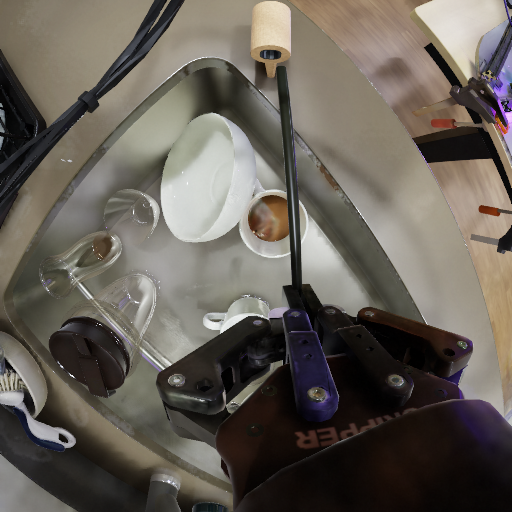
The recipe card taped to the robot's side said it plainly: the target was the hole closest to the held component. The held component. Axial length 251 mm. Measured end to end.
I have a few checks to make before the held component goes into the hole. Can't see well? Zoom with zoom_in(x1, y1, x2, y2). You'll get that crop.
zoom_in(220, 10, 320, 110)
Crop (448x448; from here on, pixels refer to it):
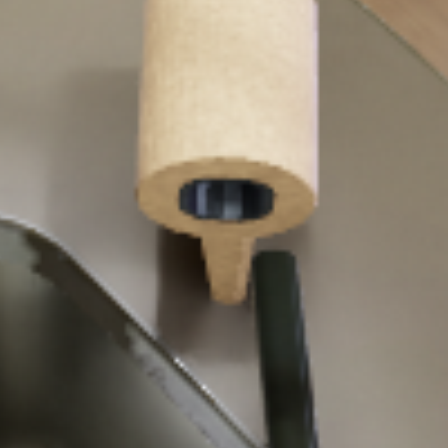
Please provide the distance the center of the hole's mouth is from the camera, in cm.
20.7 cm
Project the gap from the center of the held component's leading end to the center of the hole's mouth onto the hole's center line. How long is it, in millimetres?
7.0 mm
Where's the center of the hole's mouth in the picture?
[226, 200]
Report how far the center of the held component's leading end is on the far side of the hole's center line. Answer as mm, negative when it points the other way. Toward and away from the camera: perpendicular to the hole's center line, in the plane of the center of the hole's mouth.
+8.5
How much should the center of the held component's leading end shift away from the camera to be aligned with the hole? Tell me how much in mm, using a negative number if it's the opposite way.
-8.5
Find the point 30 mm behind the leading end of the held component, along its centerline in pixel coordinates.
[288, 401]
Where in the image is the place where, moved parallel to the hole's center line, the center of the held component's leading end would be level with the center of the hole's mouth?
[272, 225]
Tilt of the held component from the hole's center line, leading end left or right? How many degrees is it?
left, 5 deg
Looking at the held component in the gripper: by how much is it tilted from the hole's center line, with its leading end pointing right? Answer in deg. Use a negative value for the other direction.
-5
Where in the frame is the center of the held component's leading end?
[272, 259]
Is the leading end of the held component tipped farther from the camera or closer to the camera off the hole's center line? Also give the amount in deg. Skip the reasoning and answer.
farther, 13 deg
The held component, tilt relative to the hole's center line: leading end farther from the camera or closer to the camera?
farther
